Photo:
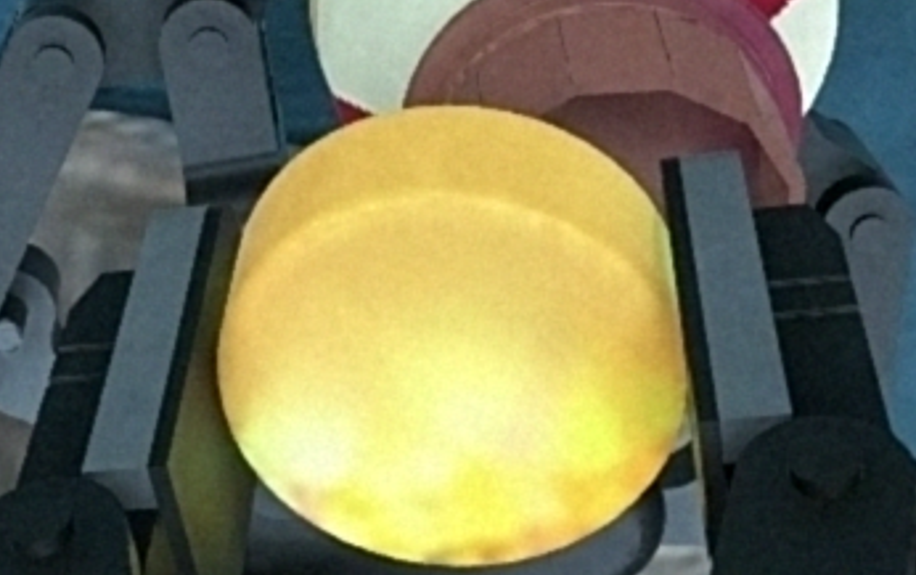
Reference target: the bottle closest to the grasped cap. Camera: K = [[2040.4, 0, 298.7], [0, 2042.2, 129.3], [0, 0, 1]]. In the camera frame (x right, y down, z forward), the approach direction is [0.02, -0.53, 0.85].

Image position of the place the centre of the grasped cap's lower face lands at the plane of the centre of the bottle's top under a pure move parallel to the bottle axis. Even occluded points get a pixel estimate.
[457, 255]
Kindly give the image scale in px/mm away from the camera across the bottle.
9.1
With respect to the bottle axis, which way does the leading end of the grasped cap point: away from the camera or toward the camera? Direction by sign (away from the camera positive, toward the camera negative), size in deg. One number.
2
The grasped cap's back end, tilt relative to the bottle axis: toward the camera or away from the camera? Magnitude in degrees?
Toward, 2°
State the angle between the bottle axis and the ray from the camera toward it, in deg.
36°
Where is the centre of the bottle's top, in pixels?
[621, 237]
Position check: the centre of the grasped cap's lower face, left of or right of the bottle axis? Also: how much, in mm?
Left, 14.7 mm
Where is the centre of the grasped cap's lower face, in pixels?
[459, 279]
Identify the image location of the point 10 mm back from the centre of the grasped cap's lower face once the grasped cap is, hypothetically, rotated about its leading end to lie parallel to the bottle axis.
[465, 350]
